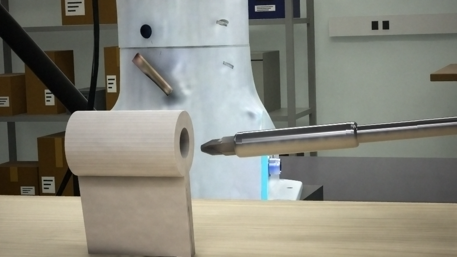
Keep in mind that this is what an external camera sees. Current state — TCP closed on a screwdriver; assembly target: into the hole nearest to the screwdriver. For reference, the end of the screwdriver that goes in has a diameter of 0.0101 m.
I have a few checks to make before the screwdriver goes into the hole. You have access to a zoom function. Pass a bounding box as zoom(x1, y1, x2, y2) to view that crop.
zoom(160, 100, 300, 240)
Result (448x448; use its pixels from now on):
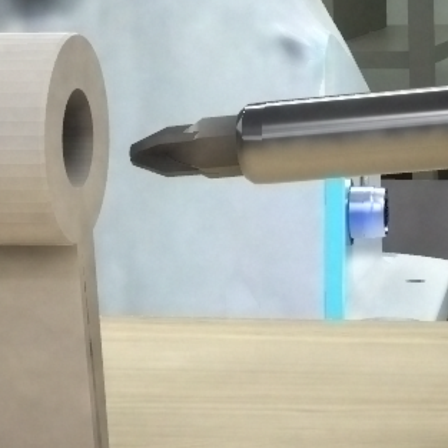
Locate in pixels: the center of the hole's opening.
[78, 138]
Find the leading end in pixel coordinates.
[132, 154]
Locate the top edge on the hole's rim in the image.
[78, 88]
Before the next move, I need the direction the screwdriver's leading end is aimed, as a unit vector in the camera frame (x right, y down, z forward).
[-0.96, 0.09, 0.25]
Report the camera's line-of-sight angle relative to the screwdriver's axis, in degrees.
74
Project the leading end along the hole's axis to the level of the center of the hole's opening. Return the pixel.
[77, 154]
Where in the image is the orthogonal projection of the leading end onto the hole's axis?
[132, 138]
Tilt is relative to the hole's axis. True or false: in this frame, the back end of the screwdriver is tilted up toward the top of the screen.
True
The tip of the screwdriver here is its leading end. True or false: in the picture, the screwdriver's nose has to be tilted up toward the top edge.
True
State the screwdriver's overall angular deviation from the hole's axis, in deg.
5
